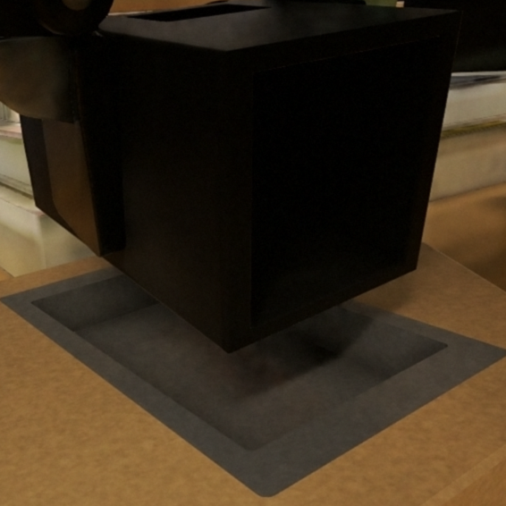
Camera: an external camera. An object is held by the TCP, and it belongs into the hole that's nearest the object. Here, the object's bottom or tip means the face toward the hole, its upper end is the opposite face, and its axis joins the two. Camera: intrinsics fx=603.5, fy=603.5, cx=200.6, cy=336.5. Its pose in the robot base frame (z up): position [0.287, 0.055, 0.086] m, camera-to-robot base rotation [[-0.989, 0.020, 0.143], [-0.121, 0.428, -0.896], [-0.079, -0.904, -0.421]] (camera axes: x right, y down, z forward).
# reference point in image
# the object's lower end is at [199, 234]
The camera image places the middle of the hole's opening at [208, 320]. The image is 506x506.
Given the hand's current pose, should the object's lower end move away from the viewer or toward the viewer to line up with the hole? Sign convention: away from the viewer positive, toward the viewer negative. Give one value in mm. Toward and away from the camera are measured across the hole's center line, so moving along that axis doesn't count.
-8

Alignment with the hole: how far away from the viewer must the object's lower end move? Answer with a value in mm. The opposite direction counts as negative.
-8

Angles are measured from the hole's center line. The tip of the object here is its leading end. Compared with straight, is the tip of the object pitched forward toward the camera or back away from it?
The tip is pitched back away from the camera.

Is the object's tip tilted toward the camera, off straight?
No.

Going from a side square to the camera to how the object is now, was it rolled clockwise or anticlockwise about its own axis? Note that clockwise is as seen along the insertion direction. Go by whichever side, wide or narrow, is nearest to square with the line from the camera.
anticlockwise

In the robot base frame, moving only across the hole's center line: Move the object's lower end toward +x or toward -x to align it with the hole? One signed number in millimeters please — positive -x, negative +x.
+2

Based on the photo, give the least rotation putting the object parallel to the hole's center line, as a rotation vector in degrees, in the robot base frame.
[8, 2, 0]

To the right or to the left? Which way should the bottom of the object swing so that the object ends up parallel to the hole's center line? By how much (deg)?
right, 1 deg

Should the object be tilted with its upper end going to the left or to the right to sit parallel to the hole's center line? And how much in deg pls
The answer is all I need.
left, 1 deg

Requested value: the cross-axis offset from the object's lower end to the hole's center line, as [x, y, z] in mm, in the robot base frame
[-1.6, 8.0, 0.0]

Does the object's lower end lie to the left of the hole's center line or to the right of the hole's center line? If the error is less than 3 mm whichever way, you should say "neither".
neither

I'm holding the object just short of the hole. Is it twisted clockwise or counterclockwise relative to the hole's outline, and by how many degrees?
Clockwise, 3 degrees.
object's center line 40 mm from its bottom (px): [187, 29]
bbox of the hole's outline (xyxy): [28, 255, 452, 452]
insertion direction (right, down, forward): [0.08, 0.90, 0.42]
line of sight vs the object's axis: 66 deg
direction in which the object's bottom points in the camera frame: [0.05, 0.83, 0.55]
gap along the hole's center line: 17 mm
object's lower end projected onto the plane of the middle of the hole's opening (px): [205, 306]
